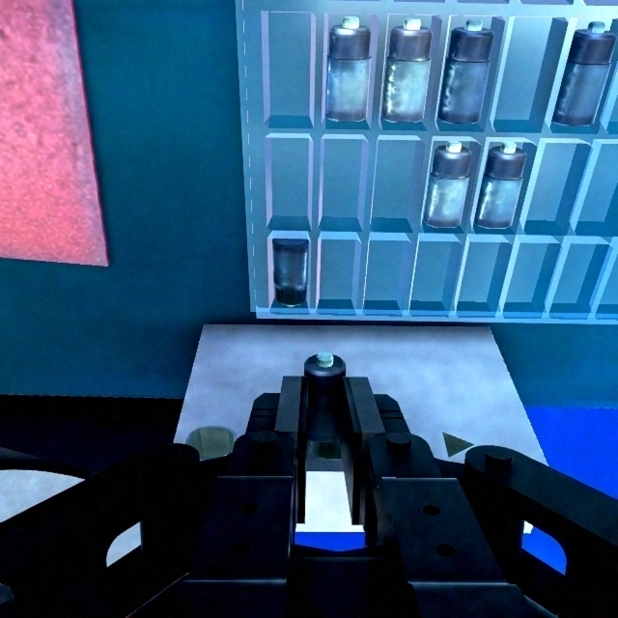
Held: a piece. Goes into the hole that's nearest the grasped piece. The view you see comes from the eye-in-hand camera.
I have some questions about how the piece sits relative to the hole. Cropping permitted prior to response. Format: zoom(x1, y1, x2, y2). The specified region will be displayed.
zoom(240, 340, 400, 500)
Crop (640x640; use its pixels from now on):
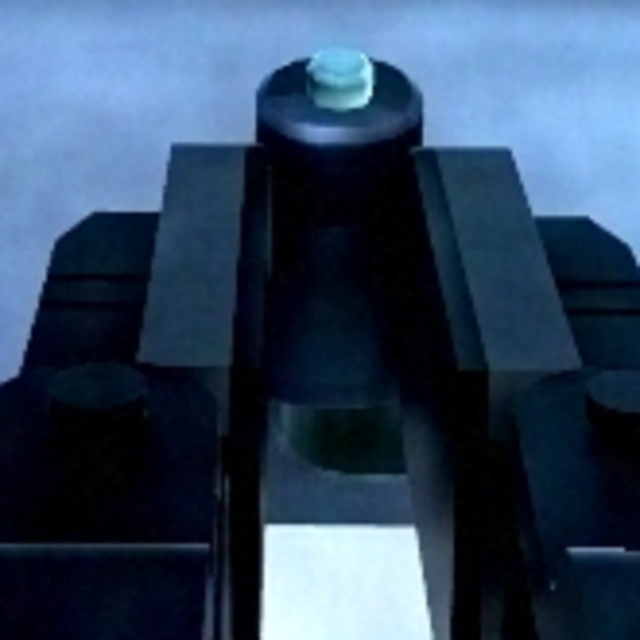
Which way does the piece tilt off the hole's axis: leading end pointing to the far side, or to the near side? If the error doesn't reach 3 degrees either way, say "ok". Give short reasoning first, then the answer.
Leading end at (333, 365)
20 mm back along its center line: (338, 140)
If it were straight, that would be at (339, 159)
The difference has a component of 20.0 px to the far side
At about 9.83 px/mm, that's 20.0 / 9.83 = 2.0 mm
Its back end leans asin(2.0 / 20) = 6° that way, so its leading end points to the near side
Answer: near side
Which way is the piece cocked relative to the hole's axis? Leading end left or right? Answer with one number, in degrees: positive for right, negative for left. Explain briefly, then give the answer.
Leading end at (333, 365)
20 mm back along its center line: (338, 140)
If it were straight, that would be at (339, 159)
The difference has a component of 2.1 px left
At about 14.79 px/mm, that's 2.1 / 14.79 = 0.1 mm
Its back end leans asin(0.1 / 20) = 0° that way
Answer: 0
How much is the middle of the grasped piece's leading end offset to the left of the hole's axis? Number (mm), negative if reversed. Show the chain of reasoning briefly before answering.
Leading end at (333, 365), hole at (372, 413)
Gap along the axis ≈ 6.7 mm
Pushed straight in, it lands at (331, 428)
Its miss has a component of 41.1 px left
Scale that way ≈ 13.5 px/mm
Offset = 41.1 / 13.5 = 3.0 mm
Answer: 3.0
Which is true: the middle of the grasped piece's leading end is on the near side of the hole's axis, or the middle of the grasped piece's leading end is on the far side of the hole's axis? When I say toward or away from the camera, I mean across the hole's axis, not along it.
near side
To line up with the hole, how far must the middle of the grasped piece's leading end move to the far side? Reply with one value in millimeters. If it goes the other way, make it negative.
1.7
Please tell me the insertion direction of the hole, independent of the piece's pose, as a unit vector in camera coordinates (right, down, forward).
[-0.01, 0.82, 0.57]
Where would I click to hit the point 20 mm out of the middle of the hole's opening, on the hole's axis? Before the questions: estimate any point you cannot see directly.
(382, 216)
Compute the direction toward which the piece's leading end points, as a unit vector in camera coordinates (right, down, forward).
[-0.01, 0.87, 0.49]
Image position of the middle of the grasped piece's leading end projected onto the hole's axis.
(375, 350)
